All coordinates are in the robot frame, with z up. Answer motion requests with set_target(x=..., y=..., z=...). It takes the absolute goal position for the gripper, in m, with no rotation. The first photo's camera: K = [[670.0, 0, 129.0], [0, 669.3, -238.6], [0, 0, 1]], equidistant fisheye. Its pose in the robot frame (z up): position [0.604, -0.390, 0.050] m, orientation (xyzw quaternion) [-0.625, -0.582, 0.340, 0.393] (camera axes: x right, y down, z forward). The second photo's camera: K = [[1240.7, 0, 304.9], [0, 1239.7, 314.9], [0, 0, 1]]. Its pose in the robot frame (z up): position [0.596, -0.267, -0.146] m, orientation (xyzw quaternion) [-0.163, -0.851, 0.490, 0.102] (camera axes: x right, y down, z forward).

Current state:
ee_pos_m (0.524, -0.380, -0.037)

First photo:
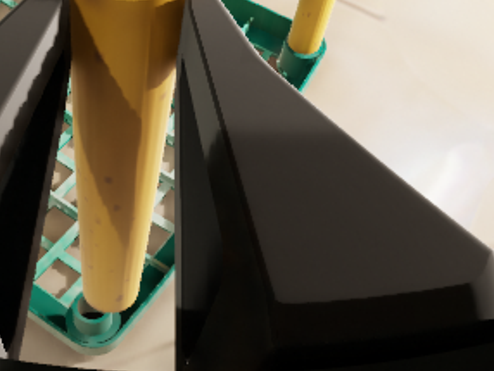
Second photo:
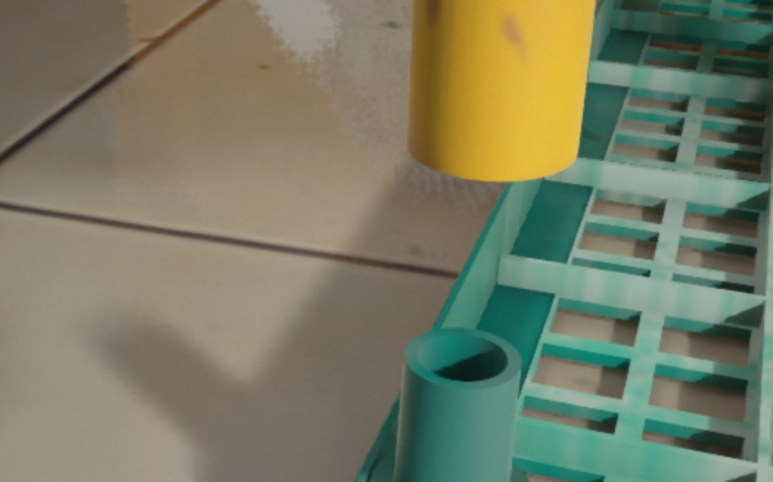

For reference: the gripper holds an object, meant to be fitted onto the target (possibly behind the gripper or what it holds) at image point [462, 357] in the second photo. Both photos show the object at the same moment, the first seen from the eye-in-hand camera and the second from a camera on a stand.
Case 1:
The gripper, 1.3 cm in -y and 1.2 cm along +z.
set_target(x=0.524, y=-0.393, z=-0.025)
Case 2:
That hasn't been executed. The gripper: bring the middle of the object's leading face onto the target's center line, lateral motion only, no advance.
set_target(x=0.521, y=-0.387, z=-0.037)
